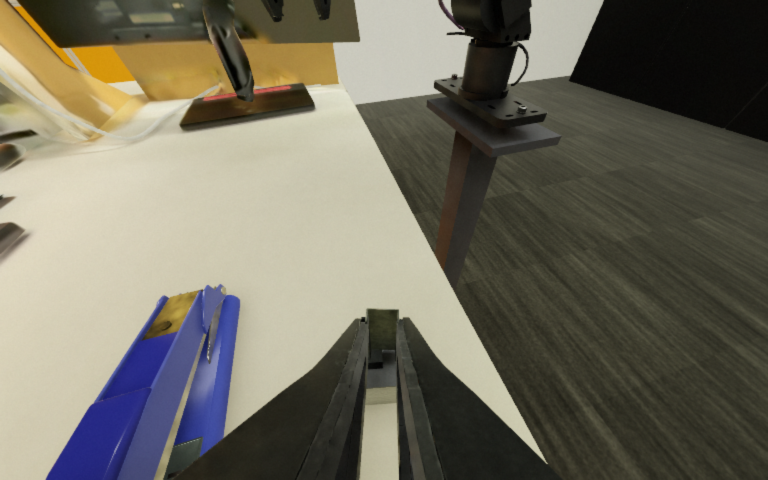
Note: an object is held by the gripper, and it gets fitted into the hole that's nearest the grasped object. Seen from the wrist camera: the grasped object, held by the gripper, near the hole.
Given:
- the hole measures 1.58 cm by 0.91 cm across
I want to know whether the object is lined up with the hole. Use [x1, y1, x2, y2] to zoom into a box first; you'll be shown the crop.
[320, 290, 430, 400]
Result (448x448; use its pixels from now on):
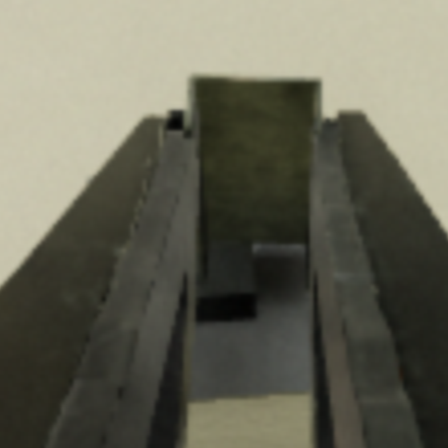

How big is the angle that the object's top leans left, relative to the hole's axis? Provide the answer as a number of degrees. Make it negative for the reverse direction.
-3

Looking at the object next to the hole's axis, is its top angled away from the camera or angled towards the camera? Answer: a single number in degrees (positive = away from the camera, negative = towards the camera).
4

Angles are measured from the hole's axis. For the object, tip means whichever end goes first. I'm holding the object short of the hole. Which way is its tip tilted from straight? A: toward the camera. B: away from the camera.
A

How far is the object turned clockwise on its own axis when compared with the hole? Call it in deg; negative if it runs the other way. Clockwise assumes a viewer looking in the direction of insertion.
5

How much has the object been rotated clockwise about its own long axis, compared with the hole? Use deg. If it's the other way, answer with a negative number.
5

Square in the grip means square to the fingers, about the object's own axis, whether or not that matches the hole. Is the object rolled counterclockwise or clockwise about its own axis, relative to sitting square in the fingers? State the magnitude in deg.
clockwise, 1 degree
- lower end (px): (256, 263)
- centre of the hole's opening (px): (185, 281)
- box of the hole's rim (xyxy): [115, 235, 256, 329]
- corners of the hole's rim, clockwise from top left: (118, 245), (252, 235), (256, 319), (115, 329)
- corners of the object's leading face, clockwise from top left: (204, 237), (310, 241), (310, 291), (200, 286)
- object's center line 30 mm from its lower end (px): (254, 125)
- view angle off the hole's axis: 19 degrees
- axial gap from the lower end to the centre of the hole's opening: 3.2 mm
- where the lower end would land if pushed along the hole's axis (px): (257, 273)
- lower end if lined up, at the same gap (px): (183, 271)
